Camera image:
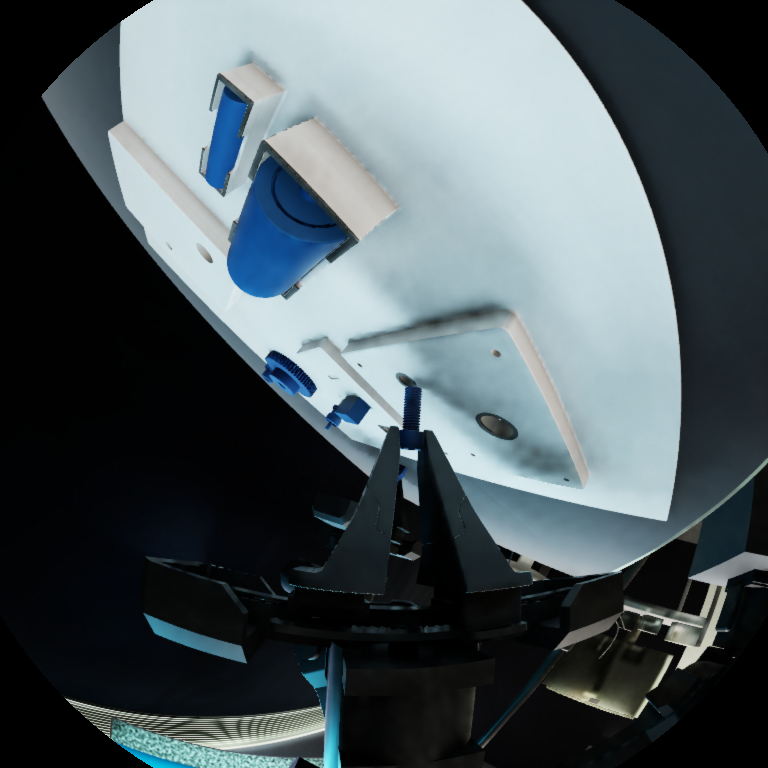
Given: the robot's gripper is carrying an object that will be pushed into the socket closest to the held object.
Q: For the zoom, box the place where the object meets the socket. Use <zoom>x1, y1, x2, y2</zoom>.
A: <zoom>350, 350, 470, 470</zoom>
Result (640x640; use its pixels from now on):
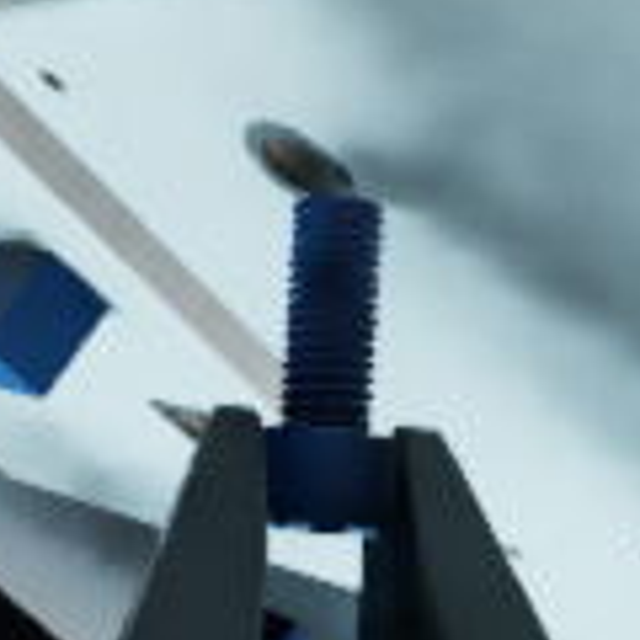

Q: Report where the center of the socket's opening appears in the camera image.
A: (300, 168)

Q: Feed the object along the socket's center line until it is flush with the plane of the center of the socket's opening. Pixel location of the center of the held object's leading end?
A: (362, 172)

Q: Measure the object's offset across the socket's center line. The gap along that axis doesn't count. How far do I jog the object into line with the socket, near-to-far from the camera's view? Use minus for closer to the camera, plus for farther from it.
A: +7 mm

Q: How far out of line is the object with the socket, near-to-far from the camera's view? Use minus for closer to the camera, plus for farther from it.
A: -7 mm

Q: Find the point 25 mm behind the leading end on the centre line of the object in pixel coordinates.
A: (317, 491)

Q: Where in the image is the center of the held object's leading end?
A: (339, 207)

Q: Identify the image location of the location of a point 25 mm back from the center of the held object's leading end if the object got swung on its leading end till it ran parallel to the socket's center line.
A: (184, 437)

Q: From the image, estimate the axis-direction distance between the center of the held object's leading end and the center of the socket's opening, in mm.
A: 4 mm

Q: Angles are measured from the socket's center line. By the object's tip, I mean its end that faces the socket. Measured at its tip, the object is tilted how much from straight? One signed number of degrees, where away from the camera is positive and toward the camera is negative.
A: -6.3°

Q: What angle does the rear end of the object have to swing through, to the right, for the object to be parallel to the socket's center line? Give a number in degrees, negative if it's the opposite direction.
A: -28.6

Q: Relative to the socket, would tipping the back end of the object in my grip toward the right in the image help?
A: No

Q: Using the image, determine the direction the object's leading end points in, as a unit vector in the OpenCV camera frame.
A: [0.09, -0.96, 0.26]
